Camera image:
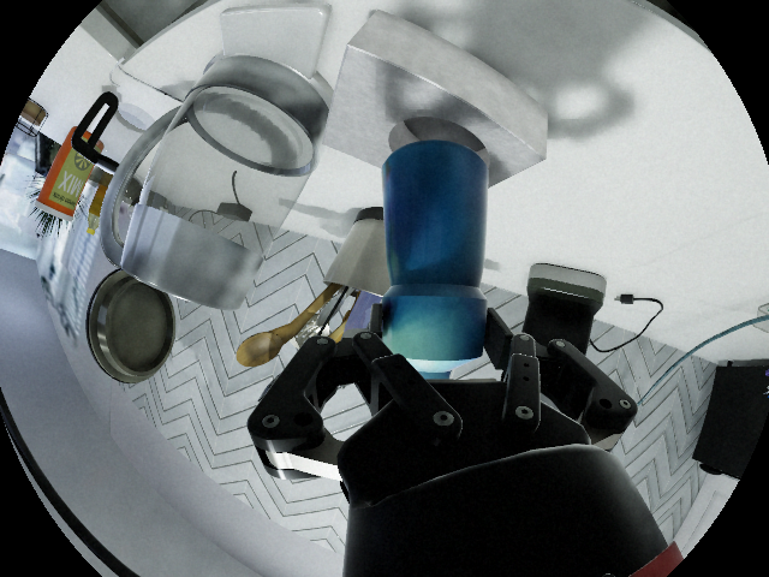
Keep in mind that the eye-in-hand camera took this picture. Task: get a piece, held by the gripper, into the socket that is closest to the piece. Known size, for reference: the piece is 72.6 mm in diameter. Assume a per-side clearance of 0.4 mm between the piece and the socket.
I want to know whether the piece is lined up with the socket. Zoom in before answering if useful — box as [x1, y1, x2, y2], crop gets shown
[220, 70, 660, 510]
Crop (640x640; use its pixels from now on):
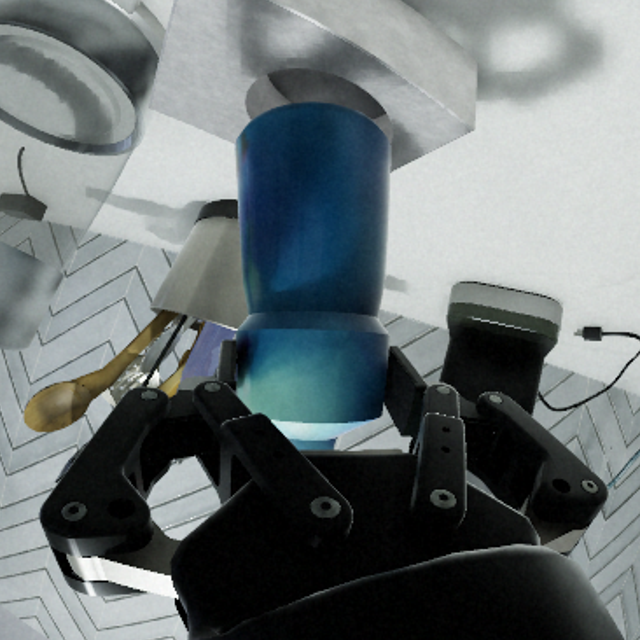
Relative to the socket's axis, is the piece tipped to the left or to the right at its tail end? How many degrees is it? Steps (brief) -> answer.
Leading end at (312, 142)
50 mm back along its center line: (314, 242)
If it were straight, that would be at (282, 235)
The difference has a component of 32.3 px to the right
At about 2.33 px/mm, that's 32.3 / 2.33 = 13.9 mm
Its tail end leans asin(13.9 / 50) = 16° that way, so its leading end points to the left
Answer: right, 16°
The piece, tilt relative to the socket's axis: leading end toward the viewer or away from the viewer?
toward
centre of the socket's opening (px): (317, 122)
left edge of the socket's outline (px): (245, 101)
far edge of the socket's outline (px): (306, 159)
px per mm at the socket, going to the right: 2.1
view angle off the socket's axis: 53°
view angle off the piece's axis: 60°
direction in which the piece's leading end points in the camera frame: [0.04, -0.99, 0.09]
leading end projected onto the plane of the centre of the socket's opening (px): (318, 123)
